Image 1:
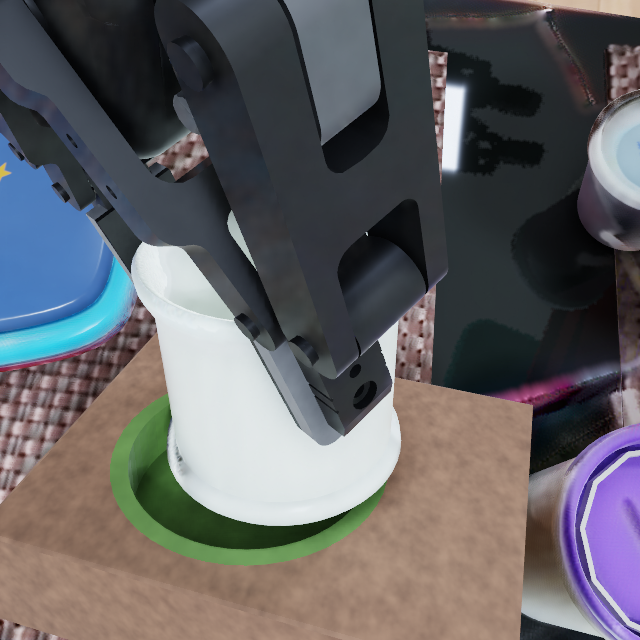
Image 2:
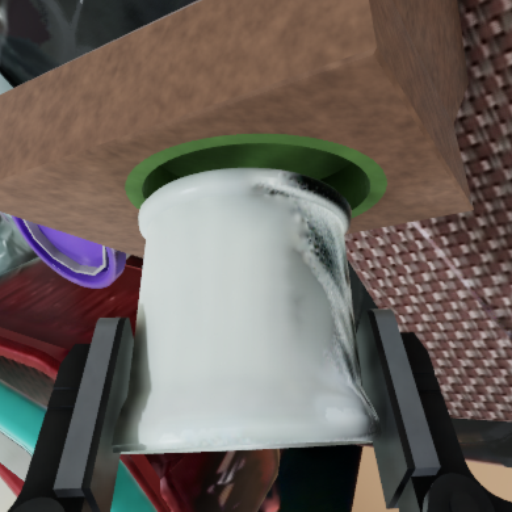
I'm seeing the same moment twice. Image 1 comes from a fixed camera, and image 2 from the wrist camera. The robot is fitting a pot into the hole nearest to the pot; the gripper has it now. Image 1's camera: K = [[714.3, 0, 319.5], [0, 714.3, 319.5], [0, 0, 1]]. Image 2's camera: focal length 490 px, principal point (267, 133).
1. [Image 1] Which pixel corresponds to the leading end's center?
(284, 438)
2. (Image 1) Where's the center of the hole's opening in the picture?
(251, 453)
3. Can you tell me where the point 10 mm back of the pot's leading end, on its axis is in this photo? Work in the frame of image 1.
(283, 411)
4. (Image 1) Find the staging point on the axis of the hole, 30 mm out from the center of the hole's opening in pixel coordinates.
(250, 366)
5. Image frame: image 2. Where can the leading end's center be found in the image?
(245, 215)
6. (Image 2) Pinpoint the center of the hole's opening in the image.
(256, 196)
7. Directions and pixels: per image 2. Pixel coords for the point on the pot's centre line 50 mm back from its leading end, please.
(246, 396)
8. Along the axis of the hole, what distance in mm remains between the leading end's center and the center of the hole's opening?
2.7 mm
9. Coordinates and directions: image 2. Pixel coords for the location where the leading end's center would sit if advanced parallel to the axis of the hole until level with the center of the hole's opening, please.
(245, 207)
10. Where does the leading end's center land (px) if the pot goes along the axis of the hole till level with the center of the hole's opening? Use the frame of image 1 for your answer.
(284, 446)
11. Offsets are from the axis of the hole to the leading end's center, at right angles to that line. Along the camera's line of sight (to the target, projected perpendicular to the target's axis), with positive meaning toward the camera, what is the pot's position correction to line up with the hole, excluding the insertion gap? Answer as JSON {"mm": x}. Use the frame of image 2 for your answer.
{"mm": 9.2}
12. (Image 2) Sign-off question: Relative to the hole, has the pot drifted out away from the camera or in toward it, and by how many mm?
Out away from the camera, 9.2 mm
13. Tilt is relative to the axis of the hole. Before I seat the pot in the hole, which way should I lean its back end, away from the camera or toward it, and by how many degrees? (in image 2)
Away from the camera, by 4 degrees.
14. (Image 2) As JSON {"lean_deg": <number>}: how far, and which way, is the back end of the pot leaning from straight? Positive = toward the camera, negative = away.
{"lean_deg": 4}
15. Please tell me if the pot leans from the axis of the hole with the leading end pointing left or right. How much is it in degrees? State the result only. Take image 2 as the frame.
0 deg
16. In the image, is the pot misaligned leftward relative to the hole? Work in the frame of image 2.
Yes
